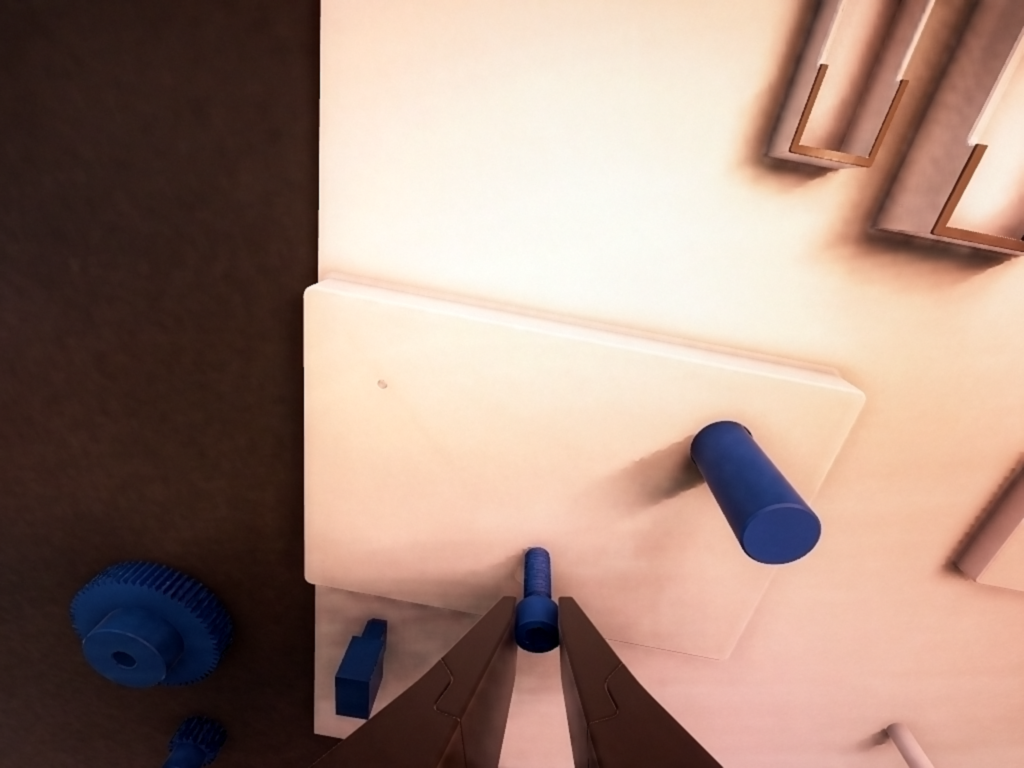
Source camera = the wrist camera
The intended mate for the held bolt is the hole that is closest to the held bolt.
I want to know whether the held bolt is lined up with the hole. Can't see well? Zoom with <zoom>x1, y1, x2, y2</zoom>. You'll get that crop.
<zoom>440, 450, 620, 630</zoom>
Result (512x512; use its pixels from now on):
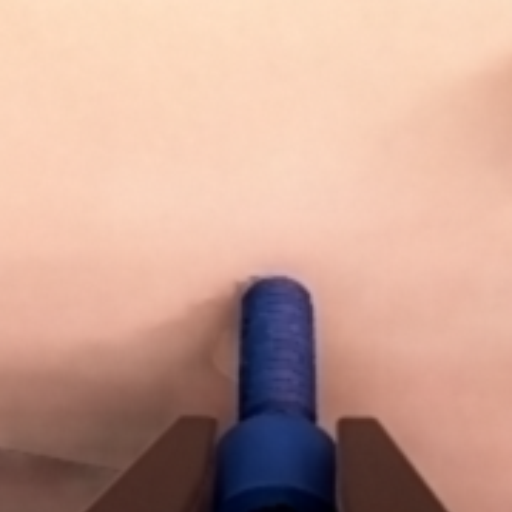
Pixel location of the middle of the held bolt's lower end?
[277, 304]
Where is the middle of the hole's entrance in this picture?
[252, 353]
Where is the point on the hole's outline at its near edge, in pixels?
[253, 323]
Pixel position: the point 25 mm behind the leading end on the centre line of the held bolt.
[277, 501]
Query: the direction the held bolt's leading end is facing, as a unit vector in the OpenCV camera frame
[0.05, -0.40, 0.91]
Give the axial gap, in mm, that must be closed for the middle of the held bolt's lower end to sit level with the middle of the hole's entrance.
1.3 mm
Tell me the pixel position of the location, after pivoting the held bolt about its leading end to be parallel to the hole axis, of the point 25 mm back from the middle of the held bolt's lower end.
[272, 498]
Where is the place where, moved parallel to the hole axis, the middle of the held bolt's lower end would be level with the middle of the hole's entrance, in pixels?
[277, 295]
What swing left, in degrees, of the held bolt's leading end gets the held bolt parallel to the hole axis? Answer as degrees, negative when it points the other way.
-1
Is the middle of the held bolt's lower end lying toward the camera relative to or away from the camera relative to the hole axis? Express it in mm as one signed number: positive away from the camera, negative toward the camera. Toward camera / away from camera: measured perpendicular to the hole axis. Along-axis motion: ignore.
-8.7
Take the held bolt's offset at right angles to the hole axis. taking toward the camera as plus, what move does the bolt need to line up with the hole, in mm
-8.7 mm
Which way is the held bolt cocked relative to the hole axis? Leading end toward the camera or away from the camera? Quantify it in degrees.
Toward, 1°
